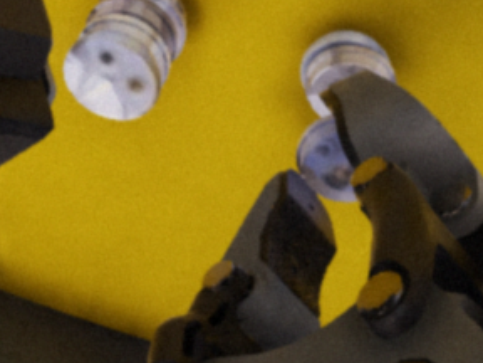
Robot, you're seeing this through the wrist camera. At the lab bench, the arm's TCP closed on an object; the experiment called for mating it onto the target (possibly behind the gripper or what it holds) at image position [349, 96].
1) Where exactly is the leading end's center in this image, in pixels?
(346, 152)
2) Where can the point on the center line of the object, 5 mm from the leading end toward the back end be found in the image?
(347, 164)
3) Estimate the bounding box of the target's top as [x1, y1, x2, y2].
[308, 61, 391, 127]
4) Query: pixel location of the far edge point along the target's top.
(348, 127)
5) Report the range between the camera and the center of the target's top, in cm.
21.9 cm
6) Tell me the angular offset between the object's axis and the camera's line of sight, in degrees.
37
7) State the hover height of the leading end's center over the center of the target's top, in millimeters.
21.3
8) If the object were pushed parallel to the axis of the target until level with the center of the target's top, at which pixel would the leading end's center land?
(349, 100)
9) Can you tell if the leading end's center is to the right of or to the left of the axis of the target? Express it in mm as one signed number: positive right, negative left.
-0.1
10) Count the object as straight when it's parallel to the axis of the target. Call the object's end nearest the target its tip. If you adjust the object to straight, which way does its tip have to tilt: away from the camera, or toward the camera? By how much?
Toward the camera, 5 degrees
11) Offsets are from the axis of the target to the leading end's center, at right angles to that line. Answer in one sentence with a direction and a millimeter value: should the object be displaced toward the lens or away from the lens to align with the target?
It should be displaced 1.7 mm toward the lens.
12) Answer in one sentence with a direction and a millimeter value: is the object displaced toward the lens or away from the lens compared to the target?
It is displaced 1.7 mm away from the lens.
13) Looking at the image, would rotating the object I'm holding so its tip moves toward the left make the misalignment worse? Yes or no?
Yes
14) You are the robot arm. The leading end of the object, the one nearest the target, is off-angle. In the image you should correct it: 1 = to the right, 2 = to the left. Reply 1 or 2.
1
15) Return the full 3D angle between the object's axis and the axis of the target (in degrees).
6
